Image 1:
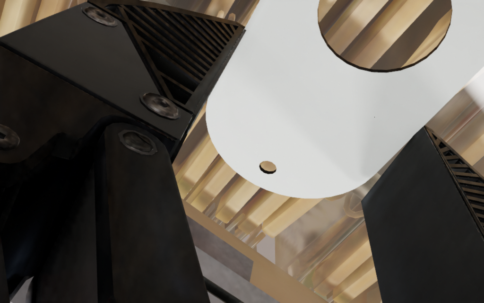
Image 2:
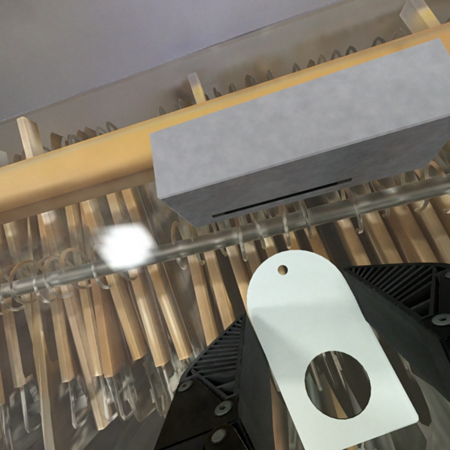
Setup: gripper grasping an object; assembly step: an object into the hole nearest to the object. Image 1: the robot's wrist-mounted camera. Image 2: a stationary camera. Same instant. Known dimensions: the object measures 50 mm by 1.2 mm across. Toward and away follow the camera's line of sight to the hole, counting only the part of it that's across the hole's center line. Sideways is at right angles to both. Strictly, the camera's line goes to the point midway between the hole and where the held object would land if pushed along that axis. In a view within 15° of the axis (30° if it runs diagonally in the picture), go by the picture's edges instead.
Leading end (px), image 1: (255, 183)
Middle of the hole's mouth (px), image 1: (169, 260)
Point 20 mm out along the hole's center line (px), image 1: (205, 235)
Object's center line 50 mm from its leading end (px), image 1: (345, 64)
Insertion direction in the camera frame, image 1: [-0.56, 0.47, 0.68]
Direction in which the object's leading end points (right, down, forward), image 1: [-0.41, 0.60, 0.68]
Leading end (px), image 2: (275, 254)
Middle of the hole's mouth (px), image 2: (279, 198)
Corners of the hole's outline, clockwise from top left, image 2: (223, 212), (338, 181), (337, 184), (225, 214)
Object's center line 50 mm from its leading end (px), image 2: (321, 351)
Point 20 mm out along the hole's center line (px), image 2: (290, 240)
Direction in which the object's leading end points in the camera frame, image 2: [-0.38, -0.88, 0.30]
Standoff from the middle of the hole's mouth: 19 mm
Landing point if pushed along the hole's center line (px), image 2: (266, 220)
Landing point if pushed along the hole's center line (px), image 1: (221, 208)
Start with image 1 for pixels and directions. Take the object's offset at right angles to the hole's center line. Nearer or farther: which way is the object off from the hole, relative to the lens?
Farther
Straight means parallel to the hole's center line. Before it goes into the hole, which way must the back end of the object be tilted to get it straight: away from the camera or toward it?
The back end must be tilted 2° away from the camera.
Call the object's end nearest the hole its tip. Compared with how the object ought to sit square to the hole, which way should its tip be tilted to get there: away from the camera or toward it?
Toward it
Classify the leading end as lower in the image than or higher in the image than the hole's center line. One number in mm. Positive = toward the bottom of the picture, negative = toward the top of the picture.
-4
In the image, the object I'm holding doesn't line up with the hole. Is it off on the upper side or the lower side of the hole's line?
upper
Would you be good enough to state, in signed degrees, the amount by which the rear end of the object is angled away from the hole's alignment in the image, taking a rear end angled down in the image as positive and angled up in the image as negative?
-11°
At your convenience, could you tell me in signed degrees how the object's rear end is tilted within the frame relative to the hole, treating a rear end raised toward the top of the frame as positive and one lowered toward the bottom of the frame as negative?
+11°
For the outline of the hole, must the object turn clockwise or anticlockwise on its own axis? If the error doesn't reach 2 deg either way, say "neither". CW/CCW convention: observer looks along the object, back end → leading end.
neither
